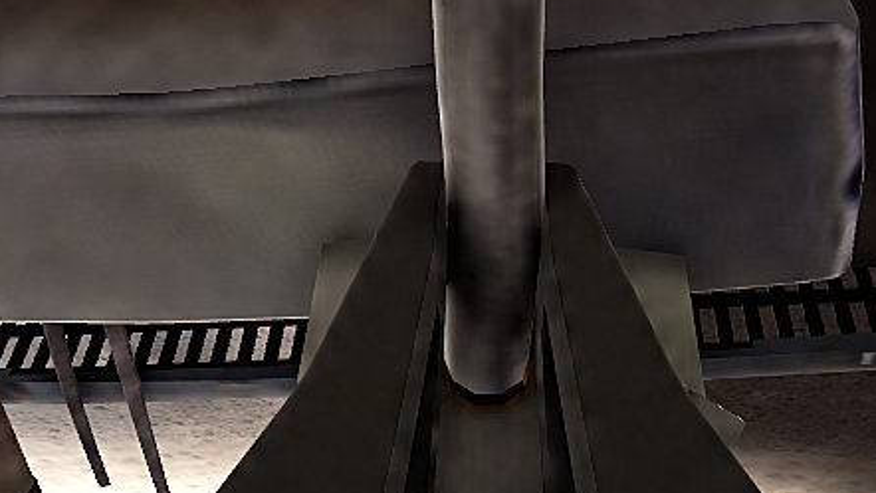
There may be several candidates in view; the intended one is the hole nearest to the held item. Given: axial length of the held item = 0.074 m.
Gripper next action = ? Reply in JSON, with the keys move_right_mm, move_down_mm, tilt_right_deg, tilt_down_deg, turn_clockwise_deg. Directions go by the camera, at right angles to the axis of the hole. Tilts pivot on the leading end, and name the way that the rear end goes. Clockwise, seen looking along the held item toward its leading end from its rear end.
{"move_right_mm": 0.1, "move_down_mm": -0.5, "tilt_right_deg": 0, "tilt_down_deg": 10, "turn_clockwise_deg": 0}
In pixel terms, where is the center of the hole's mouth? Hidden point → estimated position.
[486, 365]
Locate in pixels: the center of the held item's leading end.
[486, 360]
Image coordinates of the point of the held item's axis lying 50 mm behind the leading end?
[494, 121]
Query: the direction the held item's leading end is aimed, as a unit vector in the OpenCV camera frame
[-0.02, 0.61, 0.80]
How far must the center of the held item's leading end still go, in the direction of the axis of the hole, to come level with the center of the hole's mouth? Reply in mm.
Hard to tell when looking along the axis: roughly 0 to 9 mm. A side view would settle it.
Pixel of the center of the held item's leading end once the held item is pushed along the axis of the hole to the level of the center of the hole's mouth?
[485, 369]
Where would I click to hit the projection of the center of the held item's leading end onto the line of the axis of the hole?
[487, 356]
